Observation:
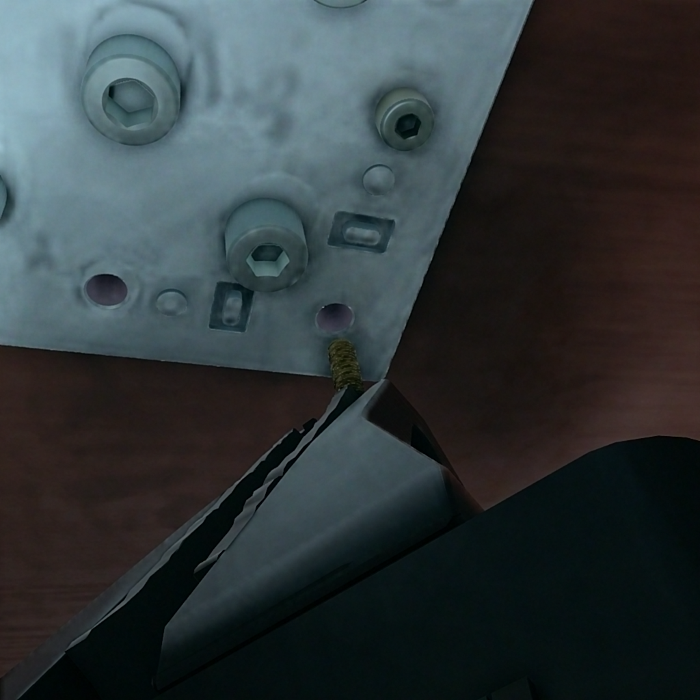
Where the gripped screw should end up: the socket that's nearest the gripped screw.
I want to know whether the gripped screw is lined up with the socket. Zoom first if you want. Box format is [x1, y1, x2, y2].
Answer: [260, 280, 390, 410]
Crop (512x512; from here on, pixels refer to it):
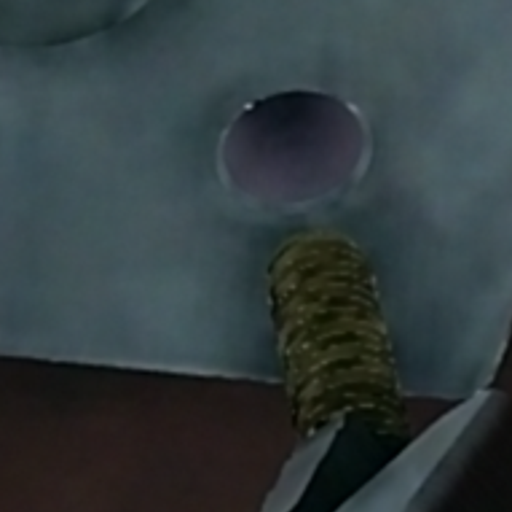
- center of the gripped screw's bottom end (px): [316, 258]
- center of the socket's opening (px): [294, 152]
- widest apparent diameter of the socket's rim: 142 px
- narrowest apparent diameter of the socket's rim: 111 px
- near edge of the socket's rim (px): [281, 96]
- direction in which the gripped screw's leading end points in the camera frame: [-0.15, -0.63, 0.76]
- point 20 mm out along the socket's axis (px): [363, 455]
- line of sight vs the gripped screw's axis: 40°
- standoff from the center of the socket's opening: 3.0 mm
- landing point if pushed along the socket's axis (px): [306, 217]
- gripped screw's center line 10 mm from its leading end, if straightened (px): [350, 407]
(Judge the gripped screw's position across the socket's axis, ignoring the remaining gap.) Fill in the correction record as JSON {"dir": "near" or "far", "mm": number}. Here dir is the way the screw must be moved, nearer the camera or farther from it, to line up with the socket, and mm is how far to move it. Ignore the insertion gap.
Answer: {"dir": "near", "mm": 4.0}
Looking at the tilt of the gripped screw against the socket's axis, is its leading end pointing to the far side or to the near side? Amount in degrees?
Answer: 1° to the far side
